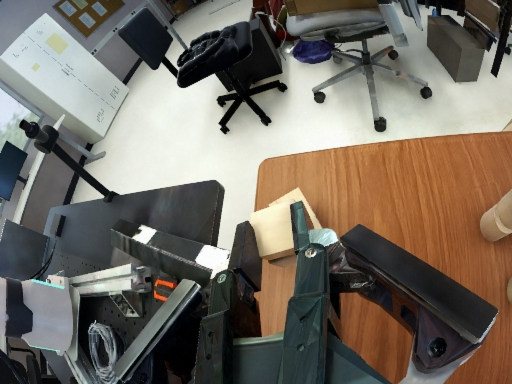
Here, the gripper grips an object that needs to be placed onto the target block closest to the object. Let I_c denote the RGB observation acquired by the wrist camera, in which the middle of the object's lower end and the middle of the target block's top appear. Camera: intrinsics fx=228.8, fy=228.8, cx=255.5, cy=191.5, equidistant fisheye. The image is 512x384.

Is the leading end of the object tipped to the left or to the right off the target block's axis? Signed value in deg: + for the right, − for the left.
0
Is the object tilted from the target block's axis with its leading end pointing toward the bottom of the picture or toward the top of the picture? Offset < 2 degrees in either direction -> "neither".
neither
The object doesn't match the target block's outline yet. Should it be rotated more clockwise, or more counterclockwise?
It should be rotated more counterclockwise.
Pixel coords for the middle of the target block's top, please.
(282, 234)
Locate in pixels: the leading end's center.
(283, 233)
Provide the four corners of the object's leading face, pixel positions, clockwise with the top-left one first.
(258, 220), (299, 205), (311, 248), (266, 261)
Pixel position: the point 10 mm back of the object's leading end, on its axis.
(278, 229)
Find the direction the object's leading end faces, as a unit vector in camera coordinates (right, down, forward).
[0.41, 0.40, 0.82]
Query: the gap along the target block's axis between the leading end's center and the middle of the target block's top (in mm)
0 mm
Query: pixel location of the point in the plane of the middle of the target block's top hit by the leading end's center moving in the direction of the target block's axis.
(283, 233)
